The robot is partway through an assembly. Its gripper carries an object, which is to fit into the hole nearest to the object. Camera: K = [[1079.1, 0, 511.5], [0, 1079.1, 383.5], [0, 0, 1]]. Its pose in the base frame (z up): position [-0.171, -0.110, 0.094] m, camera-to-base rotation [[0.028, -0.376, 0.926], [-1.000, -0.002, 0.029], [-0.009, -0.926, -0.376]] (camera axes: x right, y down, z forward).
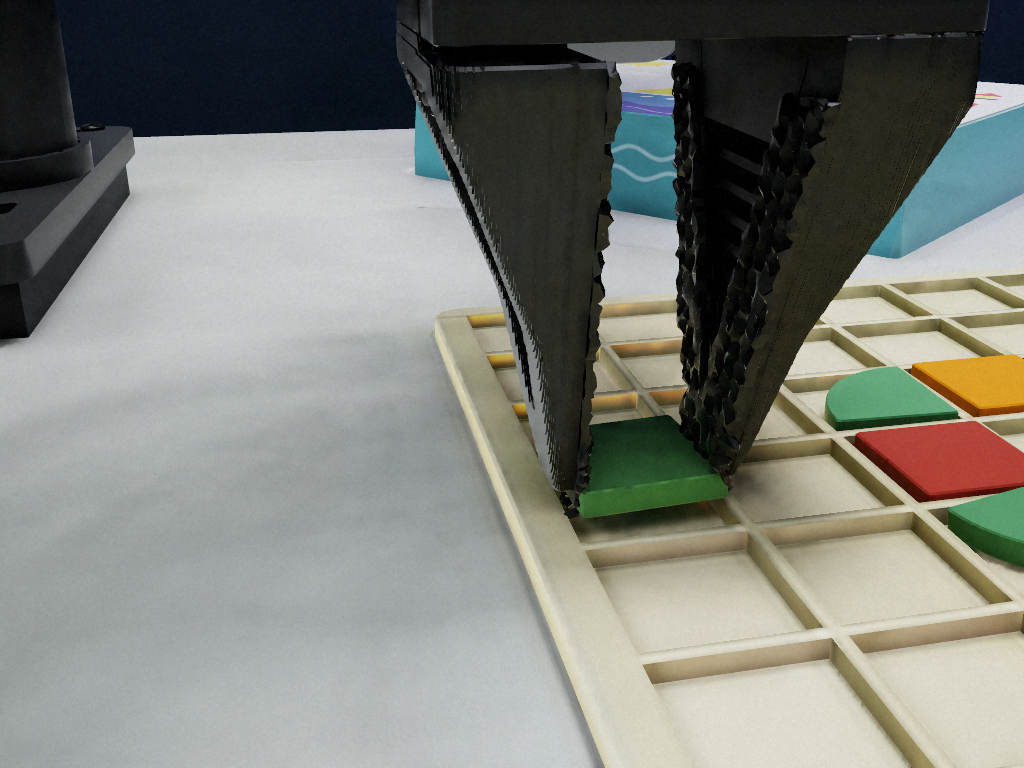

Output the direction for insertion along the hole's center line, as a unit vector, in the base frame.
[0.00, 0.00, -1.00]

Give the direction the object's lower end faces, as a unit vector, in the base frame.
[-0.01, -0.01, -1.00]

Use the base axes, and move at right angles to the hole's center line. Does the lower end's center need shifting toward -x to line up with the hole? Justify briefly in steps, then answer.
Move to the right ≈ 1.4 mm, along [-0.09, -1.00, 0.00]
Move further from the camera ≈ -4.5 mm, along [1.00, -0.09, 0.00]
x: 1.4 × -0.09 + -4.5 × 1.0 = -4.6 mm
=> yes

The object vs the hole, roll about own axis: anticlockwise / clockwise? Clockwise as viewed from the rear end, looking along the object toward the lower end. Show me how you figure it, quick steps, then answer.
Across its lower end, its midline runs from (559, 485) to (697, 465)
Matched to the hole, that would run from (558, 482) to (699, 467)
So it's rolled about 4° anticlockwise
=> anticlockwise

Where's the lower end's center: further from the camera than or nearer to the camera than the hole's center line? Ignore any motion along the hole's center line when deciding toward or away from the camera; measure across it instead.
further

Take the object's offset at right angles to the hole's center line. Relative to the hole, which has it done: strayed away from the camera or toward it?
away

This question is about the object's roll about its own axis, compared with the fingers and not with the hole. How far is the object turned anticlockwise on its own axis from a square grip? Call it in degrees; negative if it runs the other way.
+5

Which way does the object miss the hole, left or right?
left

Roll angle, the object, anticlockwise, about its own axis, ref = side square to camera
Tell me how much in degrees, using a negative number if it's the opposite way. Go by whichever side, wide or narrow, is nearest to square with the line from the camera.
+22
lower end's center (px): (629, 475)
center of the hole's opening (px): (636, 494)
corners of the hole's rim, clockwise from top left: (541, 467), (684, 452), (743, 524), (579, 543)
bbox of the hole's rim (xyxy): [541, 452, 743, 543]
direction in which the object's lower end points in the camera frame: [0.02, 0.93, 0.37]
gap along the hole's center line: 1.4 mm
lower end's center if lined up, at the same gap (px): (636, 487)
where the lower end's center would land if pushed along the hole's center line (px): (629, 482)
